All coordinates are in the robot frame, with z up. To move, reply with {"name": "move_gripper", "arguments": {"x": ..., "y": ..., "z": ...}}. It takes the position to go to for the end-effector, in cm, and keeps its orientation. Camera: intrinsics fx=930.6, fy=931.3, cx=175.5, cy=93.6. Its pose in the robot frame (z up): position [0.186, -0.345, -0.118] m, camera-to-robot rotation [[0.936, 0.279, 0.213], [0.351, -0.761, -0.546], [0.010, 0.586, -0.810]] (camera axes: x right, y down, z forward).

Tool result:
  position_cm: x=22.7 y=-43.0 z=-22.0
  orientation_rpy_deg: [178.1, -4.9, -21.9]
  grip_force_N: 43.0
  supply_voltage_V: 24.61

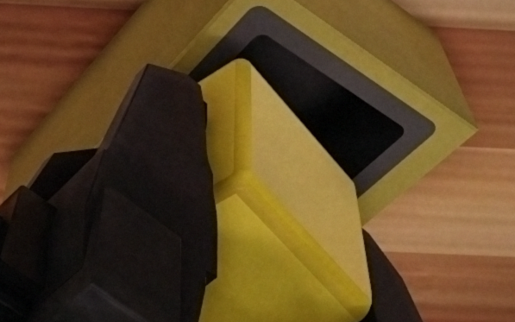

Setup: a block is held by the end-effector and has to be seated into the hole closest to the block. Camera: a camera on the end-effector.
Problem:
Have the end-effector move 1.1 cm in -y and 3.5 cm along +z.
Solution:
{"name": "move_gripper", "arguments": {"x": 22.7, "y": -44.1, "z": -18.5}}
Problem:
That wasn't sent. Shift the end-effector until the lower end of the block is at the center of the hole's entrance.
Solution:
{"name": "move_gripper", "arguments": {"x": 23.4, "y": -42.7, "z": -22.4}}
